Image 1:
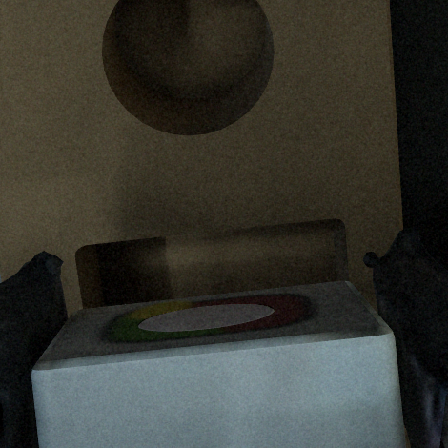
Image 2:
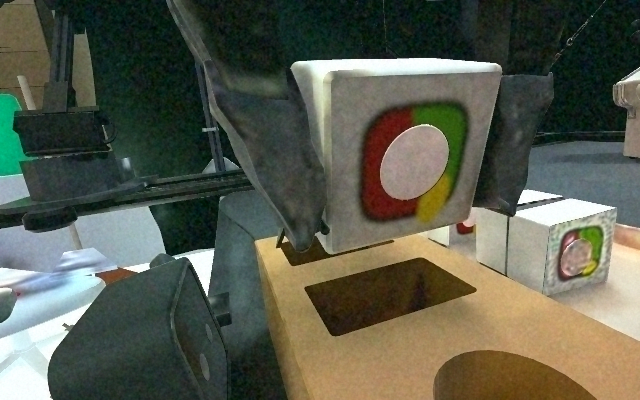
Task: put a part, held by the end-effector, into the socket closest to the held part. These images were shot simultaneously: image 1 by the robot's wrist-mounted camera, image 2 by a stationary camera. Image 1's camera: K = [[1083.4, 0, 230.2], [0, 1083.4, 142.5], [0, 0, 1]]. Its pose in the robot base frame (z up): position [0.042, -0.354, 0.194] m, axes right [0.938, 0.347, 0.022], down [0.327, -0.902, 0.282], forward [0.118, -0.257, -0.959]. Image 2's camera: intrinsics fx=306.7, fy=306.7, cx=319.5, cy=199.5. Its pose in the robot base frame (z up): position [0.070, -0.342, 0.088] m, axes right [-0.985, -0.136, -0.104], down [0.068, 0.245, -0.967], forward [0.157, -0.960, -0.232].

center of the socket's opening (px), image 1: (217, 306)
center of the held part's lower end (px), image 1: (219, 371)
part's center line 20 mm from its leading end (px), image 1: (219, 411)
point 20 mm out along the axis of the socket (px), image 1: (218, 370)
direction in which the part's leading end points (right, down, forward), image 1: [-0.01, -0.02, 1.00]
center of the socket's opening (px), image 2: (386, 288)
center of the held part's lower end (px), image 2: (381, 216)
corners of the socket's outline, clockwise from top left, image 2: (303, 287), (421, 256), (480, 290), (332, 338)
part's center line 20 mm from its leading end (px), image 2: (387, 140)
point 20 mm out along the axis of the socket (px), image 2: (381, 218)
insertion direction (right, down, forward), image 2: [0.10, 0.97, 0.23]
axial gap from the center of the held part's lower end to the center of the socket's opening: 20.6 mm
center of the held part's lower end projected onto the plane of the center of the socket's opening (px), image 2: (385, 289)
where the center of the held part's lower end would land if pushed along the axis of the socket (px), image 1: (218, 305)
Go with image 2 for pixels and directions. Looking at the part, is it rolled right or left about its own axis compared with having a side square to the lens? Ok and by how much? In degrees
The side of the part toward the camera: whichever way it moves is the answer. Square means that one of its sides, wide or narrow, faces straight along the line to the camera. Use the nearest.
31.4° right
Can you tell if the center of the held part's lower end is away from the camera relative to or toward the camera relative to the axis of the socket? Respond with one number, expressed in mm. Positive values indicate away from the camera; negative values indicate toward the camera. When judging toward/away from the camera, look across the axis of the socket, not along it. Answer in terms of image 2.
-0.1
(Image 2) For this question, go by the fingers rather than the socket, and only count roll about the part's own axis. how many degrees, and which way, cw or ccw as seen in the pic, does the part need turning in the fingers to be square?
3.2° cw
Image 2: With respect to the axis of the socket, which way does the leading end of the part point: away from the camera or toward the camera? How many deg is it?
13.9° away
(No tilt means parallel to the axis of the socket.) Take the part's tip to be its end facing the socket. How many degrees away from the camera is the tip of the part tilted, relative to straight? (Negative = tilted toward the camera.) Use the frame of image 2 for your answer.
13.9°
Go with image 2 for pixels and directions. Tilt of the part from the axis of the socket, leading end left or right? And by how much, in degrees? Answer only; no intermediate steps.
6.6° left
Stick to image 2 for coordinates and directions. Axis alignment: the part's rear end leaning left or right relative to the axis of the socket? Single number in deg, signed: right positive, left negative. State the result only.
+6.6
